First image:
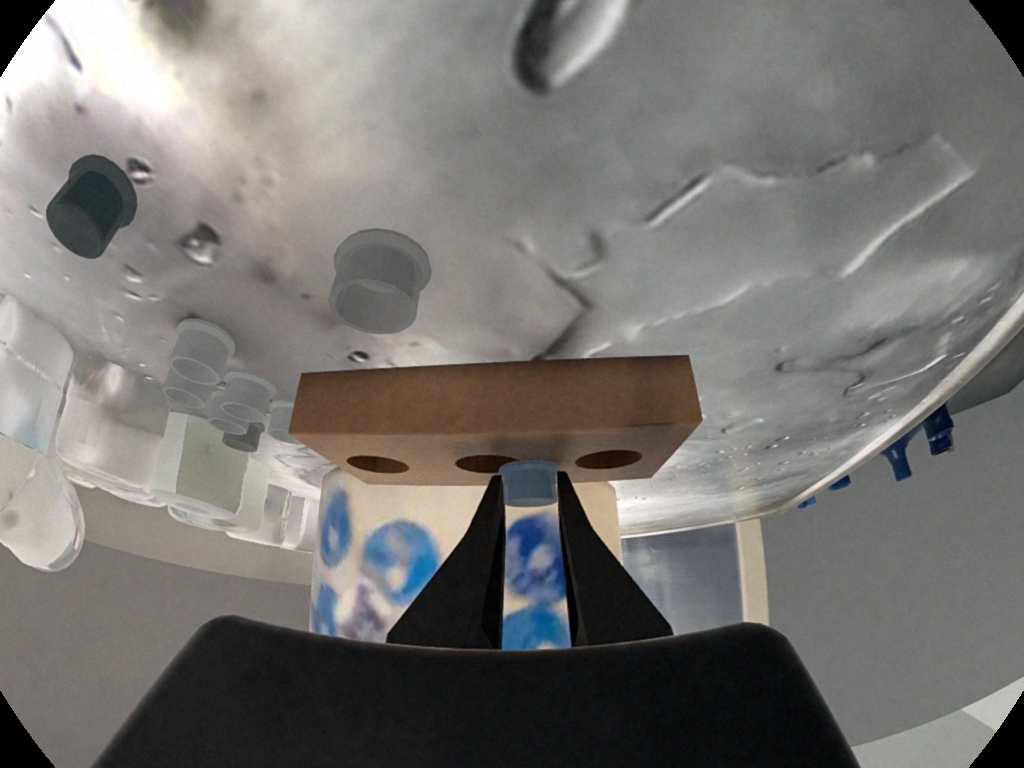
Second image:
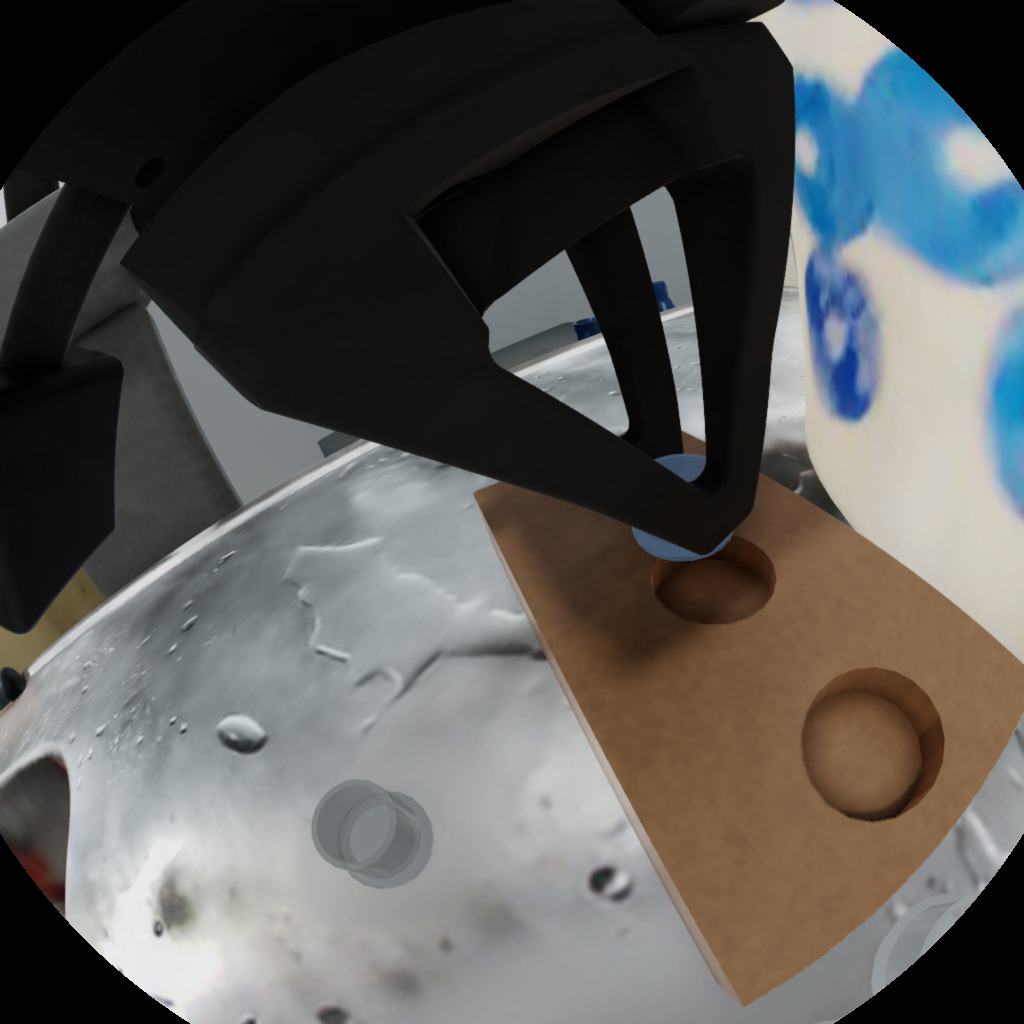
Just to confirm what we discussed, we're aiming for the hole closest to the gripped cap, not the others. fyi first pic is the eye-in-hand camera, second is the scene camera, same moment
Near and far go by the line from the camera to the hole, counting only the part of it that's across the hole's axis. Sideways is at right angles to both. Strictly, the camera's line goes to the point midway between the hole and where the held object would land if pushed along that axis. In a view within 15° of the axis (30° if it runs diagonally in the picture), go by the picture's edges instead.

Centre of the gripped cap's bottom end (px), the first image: [529, 468]
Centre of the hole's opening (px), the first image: [489, 464]
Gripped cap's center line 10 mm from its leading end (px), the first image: [530, 494]
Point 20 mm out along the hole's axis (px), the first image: [488, 518]
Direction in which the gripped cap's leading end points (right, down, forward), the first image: [-0.02, -0.89, 0.46]
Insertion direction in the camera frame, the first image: [0.00, -0.89, 0.46]
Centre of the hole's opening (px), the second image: [713, 573]
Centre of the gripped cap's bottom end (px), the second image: [683, 527]
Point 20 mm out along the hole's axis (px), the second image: [715, 485]
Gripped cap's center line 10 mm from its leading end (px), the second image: [681, 488]
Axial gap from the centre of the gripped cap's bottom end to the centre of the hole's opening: 0.9 mm
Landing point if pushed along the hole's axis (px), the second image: [683, 530]
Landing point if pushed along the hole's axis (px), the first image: [529, 466]
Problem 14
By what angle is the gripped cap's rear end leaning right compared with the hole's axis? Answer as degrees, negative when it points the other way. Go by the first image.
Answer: 1.0
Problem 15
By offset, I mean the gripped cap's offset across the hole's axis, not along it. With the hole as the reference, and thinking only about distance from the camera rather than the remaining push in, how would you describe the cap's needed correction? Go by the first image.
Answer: Closer to the camera
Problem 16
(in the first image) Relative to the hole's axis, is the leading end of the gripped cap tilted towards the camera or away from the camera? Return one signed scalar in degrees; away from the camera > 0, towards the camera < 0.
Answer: 0.1
